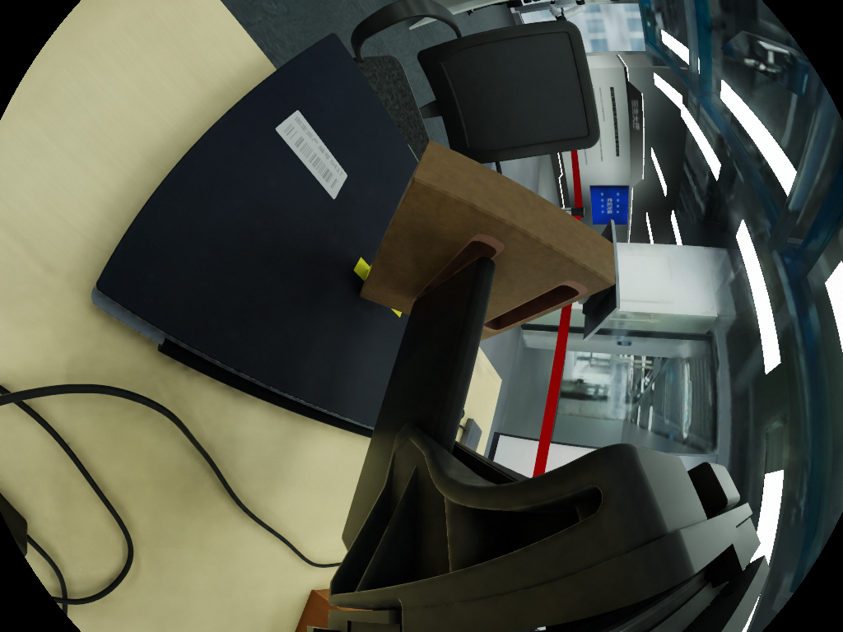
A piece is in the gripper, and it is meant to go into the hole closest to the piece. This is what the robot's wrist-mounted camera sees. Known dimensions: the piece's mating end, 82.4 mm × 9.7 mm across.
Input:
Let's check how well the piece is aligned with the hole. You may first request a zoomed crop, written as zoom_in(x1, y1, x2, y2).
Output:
zoom_in(310, 160, 580, 430)
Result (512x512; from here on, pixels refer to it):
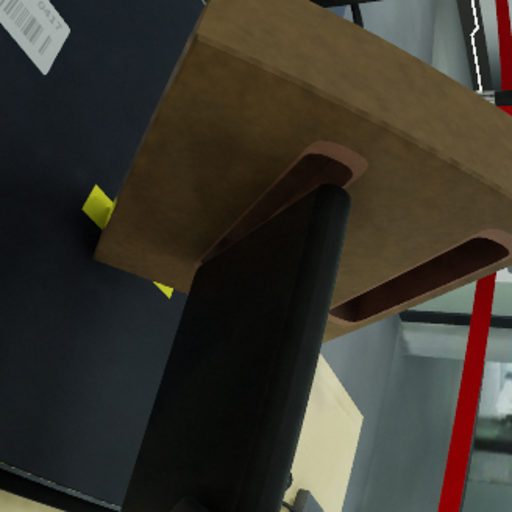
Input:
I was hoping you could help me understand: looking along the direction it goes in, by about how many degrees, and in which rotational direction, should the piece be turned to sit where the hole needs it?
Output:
5° counterclockwise
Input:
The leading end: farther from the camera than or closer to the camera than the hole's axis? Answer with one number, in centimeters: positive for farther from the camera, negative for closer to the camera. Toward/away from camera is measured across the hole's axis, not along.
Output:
0.30
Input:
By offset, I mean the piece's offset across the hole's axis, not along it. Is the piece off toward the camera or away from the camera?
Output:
away from the camera
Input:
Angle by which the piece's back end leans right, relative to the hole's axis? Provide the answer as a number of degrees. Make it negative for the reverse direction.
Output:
-1
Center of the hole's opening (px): (263, 226)
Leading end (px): (262, 233)
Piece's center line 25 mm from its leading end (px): (241, 310)
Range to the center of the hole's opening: 17.6 cm
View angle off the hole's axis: 62°
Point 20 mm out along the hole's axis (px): (247, 288)
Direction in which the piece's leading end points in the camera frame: [0.27, -0.90, 0.35]
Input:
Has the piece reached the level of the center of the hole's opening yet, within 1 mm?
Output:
Yes
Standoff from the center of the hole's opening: 0.06 cm
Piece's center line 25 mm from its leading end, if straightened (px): (242, 310)
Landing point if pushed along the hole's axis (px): (263, 231)
